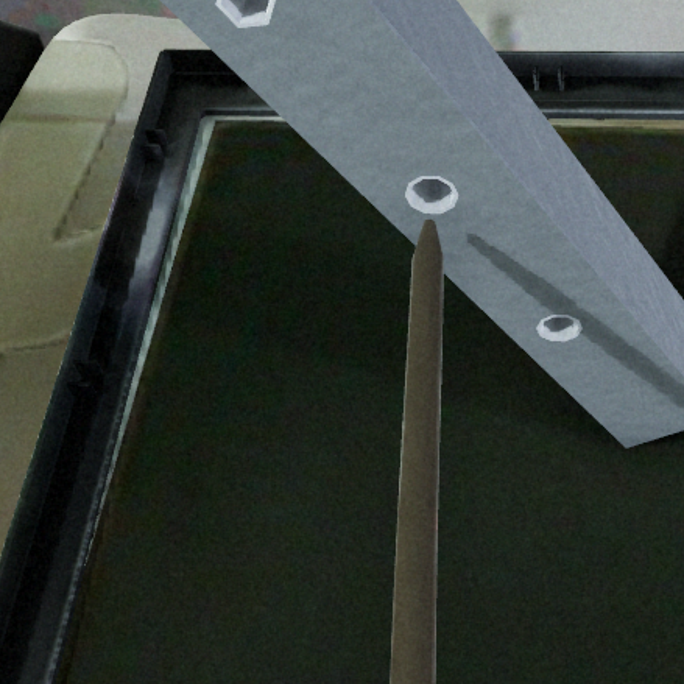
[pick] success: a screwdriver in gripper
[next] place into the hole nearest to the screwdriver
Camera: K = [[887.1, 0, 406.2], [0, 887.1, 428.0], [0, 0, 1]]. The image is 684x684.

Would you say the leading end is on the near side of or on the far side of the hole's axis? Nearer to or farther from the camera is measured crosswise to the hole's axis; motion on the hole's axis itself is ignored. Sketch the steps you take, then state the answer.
Leading end at (429, 224), hole at (431, 195)
Gap along the axis ≈ 4.8 mm
Pushed straight in, it lands at (430, 205)
Its miss has a component of 10.3 px to the far side
Scale that way ≈ 4.23 px/mm
Offset = 10.3 / 4.23 = 2.4 mm
Answer: Far side

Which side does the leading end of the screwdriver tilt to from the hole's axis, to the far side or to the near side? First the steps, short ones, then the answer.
If it were straight, the screwdriver would be seen about 44° from end-on
It's seen about 40° from end-on
Its tail end leans 44 - 40 = 4° to the near side, so its leading end points to the far side
Answer: Far side

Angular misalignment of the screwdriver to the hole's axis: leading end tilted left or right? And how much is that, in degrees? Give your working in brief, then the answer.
Leading end at (429, 224)
50 mm back along its center line: (421, 454)
If it were straight, that would be at (417, 468)
The difference has a component of 2.9 px right
At about 6.9 px/mm, that's 2.9 / 6.9 = 0.4 mm
Its tail end leans asin(0.4 / 50) = 0° that way
Answer: 0°
